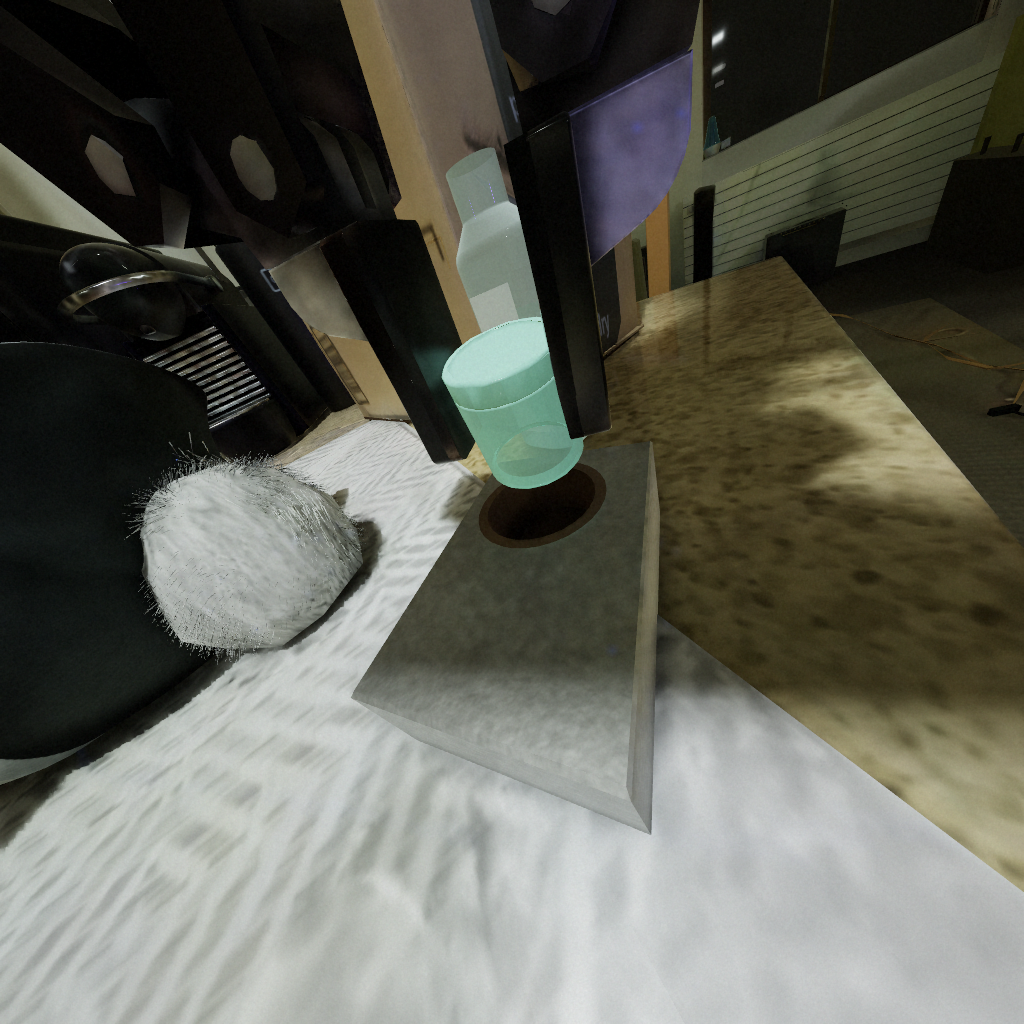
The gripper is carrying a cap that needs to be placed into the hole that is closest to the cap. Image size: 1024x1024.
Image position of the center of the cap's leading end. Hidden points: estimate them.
(535, 453)

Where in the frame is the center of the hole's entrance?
(538, 499)

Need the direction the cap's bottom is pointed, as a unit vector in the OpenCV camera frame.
[0.33, 0.60, 0.73]

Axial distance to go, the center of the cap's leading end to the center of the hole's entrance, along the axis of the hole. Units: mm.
11.3 mm

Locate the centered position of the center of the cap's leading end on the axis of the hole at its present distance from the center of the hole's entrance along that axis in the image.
(524, 462)

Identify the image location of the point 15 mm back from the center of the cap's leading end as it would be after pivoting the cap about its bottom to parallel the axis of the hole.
(514, 393)

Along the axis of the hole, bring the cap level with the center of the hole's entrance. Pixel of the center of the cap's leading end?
(549, 490)

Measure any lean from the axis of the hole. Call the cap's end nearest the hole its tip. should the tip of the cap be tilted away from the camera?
no

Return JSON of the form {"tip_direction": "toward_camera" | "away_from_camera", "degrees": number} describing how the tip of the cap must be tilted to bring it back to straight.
{"tip_direction": "toward_camera", "degrees": 12}

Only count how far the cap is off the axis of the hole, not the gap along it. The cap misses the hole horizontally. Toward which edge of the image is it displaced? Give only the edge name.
right

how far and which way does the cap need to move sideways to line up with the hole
3.2 mm left

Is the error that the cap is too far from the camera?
Yes
